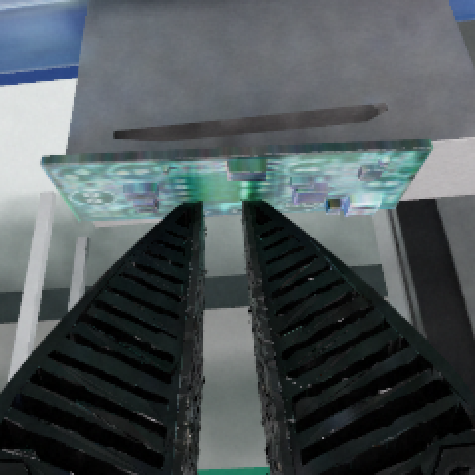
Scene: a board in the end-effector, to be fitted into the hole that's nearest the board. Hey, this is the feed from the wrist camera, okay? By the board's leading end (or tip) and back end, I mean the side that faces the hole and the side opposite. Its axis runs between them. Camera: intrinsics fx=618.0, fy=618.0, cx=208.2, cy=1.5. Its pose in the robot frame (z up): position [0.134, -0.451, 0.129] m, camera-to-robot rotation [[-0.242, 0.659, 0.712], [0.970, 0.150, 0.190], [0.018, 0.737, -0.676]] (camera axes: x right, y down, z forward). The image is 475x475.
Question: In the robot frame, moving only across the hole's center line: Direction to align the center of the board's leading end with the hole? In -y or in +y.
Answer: +y
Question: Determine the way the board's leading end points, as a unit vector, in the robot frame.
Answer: [0.95, 0.28, -0.11]
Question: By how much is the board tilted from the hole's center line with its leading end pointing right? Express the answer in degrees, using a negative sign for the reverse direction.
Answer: -6
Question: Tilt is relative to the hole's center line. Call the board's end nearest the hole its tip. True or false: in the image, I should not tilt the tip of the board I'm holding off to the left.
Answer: True
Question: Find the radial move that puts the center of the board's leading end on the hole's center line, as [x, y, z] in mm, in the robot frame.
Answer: [-1.2, 2.8, -25.3]
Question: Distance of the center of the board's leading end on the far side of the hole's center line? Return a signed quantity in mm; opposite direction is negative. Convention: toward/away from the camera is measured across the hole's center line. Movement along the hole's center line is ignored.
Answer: -24
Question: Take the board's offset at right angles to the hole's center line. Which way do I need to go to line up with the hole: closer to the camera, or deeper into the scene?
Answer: Deeper into the scene.
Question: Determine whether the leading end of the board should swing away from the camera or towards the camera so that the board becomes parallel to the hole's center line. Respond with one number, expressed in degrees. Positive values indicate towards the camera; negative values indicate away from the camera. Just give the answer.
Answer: 8
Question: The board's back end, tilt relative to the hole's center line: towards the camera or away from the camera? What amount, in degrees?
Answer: Towards, 8 deg
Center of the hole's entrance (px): (247, 125)
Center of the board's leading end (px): (236, 215)
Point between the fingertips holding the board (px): (222, 211)
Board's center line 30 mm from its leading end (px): (236, 160)
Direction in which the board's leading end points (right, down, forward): [0.04, 0.59, 0.81]
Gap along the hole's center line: 7 mm
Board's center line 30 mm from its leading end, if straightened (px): (214, 144)
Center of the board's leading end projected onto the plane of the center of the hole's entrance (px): (240, 228)
